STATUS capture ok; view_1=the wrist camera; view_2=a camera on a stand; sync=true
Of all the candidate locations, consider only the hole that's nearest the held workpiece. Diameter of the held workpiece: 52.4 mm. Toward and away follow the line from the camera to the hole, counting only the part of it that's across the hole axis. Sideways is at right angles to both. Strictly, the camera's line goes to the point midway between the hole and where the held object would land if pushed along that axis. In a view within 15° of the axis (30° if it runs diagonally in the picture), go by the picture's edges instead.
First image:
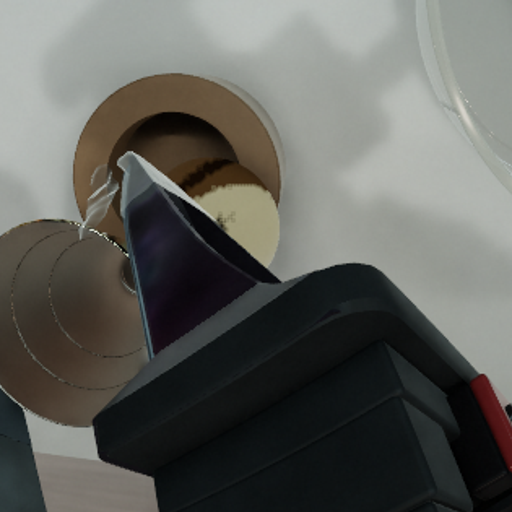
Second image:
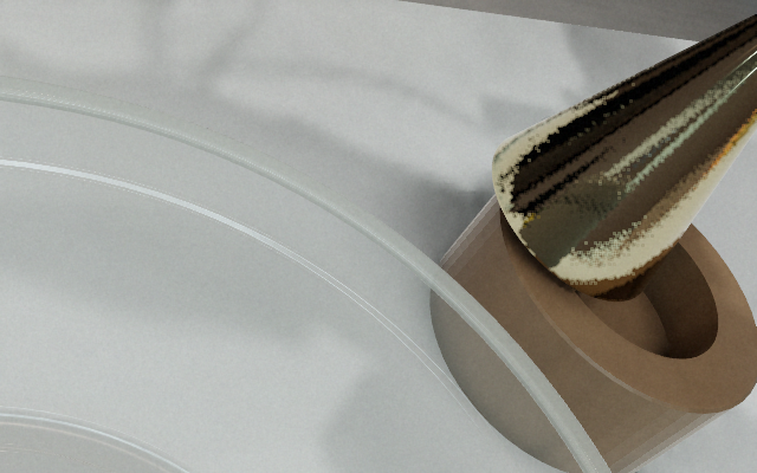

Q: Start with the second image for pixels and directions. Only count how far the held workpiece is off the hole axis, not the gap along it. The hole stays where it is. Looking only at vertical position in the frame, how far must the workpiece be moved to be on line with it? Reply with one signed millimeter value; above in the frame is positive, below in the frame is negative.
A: -21.4 mm
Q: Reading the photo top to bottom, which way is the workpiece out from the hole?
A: Toward the top
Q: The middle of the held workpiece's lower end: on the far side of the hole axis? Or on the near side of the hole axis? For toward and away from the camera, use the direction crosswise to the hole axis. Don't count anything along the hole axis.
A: Near side
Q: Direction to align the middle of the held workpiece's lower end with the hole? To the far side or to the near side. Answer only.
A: Far side
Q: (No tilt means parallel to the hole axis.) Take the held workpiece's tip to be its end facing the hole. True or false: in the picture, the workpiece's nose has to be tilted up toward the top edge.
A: False
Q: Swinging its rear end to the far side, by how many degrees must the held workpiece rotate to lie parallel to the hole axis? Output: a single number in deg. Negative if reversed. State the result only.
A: -2.0
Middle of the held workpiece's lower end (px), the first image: (210, 226)
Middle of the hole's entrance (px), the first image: (172, 181)
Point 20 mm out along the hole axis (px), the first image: (159, 191)
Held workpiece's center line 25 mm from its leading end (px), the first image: (193, 238)
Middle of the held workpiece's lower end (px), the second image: (572, 214)
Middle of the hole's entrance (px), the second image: (635, 270)
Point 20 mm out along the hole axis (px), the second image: (687, 223)
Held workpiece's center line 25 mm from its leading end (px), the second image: (642, 155)
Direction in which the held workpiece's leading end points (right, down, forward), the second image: [-0.52, 0.55, 0.65]
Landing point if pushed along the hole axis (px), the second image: (565, 221)
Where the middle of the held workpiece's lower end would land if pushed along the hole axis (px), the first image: (212, 225)
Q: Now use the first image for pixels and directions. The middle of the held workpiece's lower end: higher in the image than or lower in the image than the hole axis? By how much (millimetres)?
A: 15.6 mm lower
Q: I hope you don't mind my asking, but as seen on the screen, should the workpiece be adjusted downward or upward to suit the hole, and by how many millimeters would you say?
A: Upward, 15.6 mm
